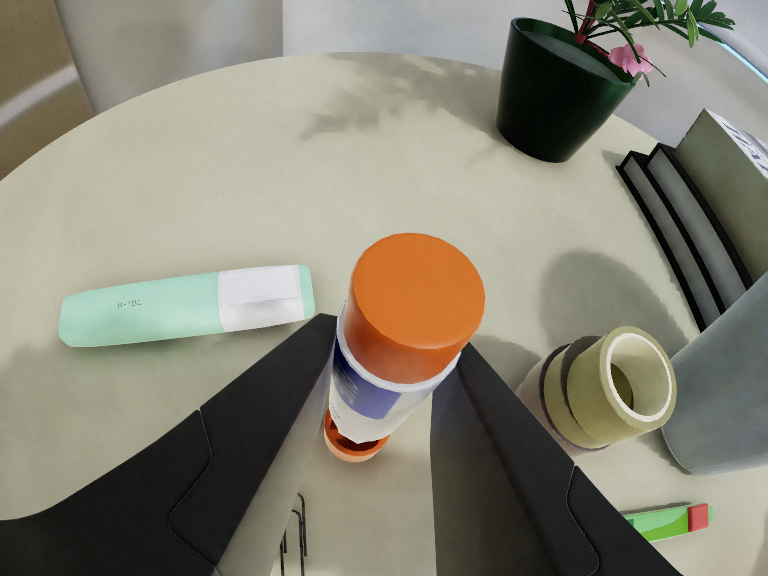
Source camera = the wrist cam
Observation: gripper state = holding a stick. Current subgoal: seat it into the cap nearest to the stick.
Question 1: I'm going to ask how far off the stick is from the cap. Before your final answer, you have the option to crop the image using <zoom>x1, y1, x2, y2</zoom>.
<zoom>300, 340, 460, 500</zoom>
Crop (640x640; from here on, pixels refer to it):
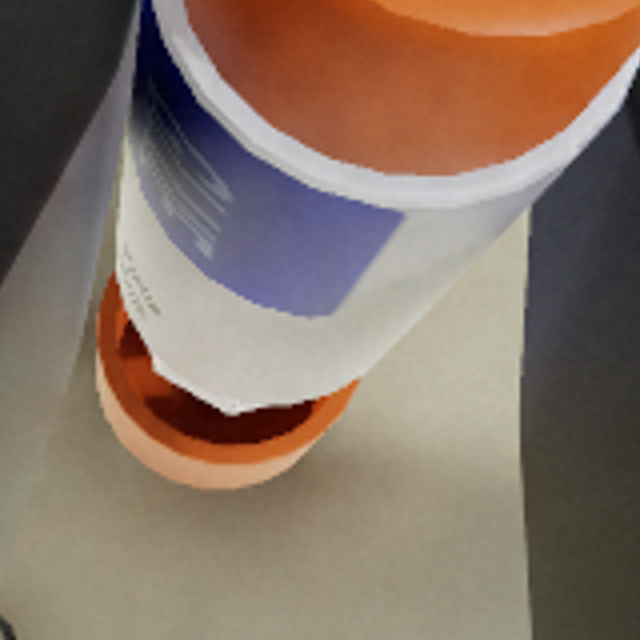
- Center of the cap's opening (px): (232, 333)
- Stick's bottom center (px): (243, 309)
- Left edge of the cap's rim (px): (115, 327)
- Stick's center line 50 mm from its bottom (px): (347, 87)
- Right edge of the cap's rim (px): (348, 337)
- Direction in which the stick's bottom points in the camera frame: [-0.15, 0.52, 0.84]
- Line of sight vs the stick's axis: 14°
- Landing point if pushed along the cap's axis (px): (240, 316)
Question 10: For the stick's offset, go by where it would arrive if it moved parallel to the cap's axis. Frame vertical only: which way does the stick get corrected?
Toward the bottom
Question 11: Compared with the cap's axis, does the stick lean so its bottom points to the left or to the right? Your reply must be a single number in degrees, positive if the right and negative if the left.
-1
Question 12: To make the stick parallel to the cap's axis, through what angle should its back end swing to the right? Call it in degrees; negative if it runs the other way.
-1
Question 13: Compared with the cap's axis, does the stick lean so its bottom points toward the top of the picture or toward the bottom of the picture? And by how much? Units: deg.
0°
